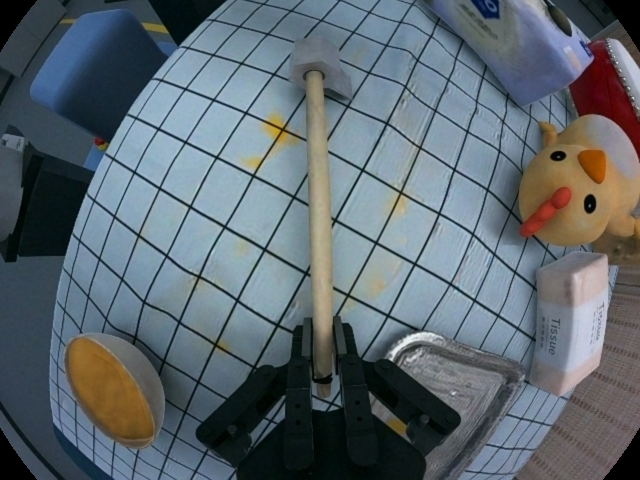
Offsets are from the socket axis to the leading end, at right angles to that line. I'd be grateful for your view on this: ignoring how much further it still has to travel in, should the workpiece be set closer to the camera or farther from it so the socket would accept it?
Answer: farther
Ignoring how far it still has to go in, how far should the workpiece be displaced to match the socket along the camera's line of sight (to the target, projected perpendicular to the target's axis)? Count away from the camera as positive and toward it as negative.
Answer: +3 mm
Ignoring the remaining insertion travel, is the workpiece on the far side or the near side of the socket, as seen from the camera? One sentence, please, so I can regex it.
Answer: It is on the near side.
